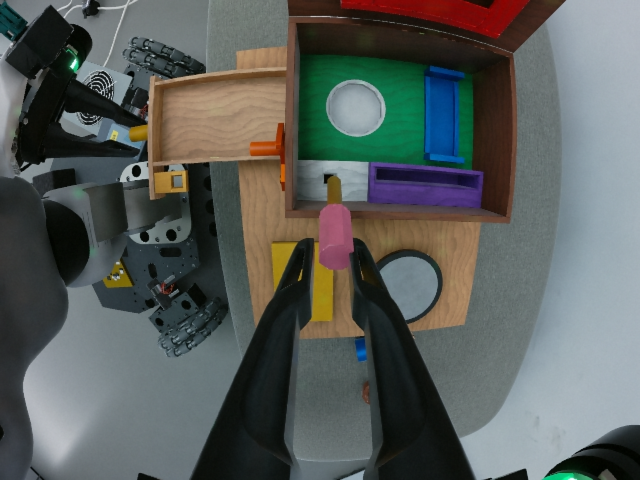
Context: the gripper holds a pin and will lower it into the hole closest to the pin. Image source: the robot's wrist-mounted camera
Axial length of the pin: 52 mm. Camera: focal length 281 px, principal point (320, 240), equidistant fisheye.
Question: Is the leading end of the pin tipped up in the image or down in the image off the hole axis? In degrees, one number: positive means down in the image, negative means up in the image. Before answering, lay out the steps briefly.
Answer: Leading end at (333, 178)
50 mm back along its center line: (336, 254)
If it were straight, that would be at (346, 188)
The difference has a component of 68.8 px down in the image
At about 3.25 px/mm, that's 68.8 / 3.25 = 21.2 mm
Its back end leans asin(21.2 / 50) = 25° that way, so its leading end points up in the image
Final answer: -25

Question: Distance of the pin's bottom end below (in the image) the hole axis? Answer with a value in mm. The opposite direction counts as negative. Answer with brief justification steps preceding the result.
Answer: Leading end at (333, 178), hole at (329, 180)
Gap along the axis ≈ 42.9 mm
Pushed straight in, it lands at (328, 175)
Its miss has a component of 5.0 px up in the image
Scale that way ≈ 1.62 px/mm
Offset = 5.0 / 1.62 = 3.1 mm
Final answer: -3.1

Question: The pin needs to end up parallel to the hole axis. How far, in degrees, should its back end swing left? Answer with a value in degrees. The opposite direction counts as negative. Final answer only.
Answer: -3
